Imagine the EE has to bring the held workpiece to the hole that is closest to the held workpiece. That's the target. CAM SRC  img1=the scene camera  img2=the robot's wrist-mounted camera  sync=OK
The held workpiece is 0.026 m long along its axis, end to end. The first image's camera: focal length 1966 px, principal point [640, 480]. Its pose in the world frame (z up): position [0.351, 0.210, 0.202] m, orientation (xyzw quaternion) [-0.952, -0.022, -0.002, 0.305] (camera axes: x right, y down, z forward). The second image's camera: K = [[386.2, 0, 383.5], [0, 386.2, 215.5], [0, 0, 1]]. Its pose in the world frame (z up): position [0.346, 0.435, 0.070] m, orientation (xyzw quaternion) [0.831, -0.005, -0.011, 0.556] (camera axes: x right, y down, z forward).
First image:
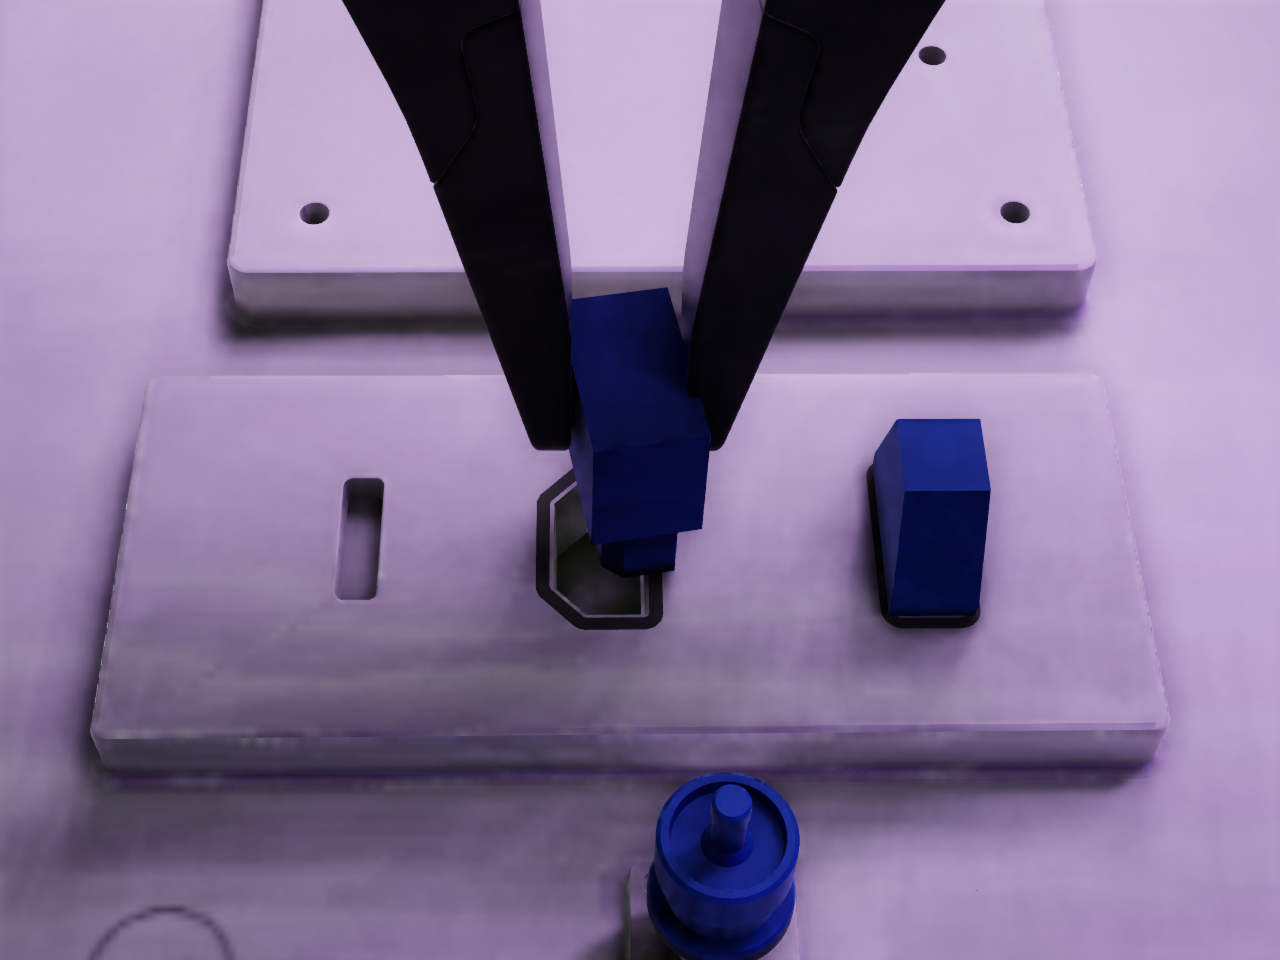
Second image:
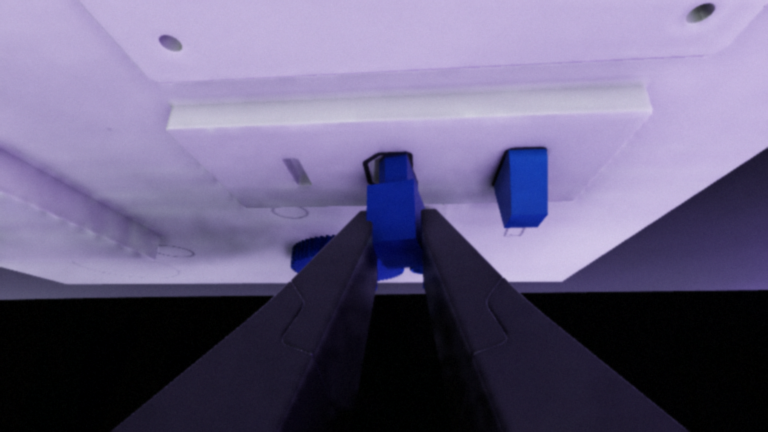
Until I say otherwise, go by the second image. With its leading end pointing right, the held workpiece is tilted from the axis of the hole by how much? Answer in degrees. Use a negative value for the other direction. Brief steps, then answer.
Leading end at [398, 169]
20 mm back along its center line: [400, 233]
If it were straight, that would be at [398, 235]
The difference has a component of 1.0 px right
At about 3.76 px/mm, that's 1.0 / 3.76 = 0.3 mm
Its tail end leans asin(0.3 / 20) = 1° that way, so its leading end points left
Final answer: -1

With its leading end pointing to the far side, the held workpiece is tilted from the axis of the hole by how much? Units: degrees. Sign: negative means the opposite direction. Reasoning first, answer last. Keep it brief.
Leading end at [398, 169]
20 mm back along its center line: [400, 233]
If it were straight, that would be at [398, 235]
The difference has a component of 1.3 px to the near side
At about 1.27 px/mm, that's 1.3 / 1.27 = 1.0 mm
Its tail end leans asin(1.0 / 20) = 3° that way, so its leading end points to the far side
Final answer: 3

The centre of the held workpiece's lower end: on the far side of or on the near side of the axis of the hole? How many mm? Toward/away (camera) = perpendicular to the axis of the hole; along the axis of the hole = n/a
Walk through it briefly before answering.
The second image: leading end at [398, 169], hole at [388, 172]
The first image: leading end at [625, 517], hole at [598, 542]
Let g be the gap along the axis, d the offset away from the second image's camera, and s the offset to the right in the second image
s ≈ 2.9 mm
In the second image it looks -0.9 mm out along the axis: 0.88 g + 0.48 d - 0.01 s = -0.9
In the first image it looks 2.9 mm out along the axis: 0.55 g - 0.83 d - 0.04 s = 2.9
Solving: g = 0.7 mm, d = -3.2 mm
Final answer: 3.2 mm to the near side

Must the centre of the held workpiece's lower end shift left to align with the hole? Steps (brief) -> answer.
Leading end at [398, 169], hole at [388, 172]
Gap along the axis ≈ 0.7 mm
Pushed straight in, it lands at [398, 167]
Its miss has a component of 9.9 px right
Scale that way ≈ 3.43 px/mm
Offset = 9.9 / 3.43 = 2.9 mm
Final answer: yes
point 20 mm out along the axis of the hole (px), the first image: [598, 438]
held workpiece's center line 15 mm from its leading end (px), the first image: [628, 434]
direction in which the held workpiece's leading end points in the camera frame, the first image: [-0.03, 0.62, 0.78]
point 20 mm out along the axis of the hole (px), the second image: [388, 236]
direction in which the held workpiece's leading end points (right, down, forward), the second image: [0.00, -0.90, 0.43]
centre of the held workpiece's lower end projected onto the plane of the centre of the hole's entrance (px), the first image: [625, 521]

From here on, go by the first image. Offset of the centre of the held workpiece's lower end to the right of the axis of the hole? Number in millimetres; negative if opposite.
3.0
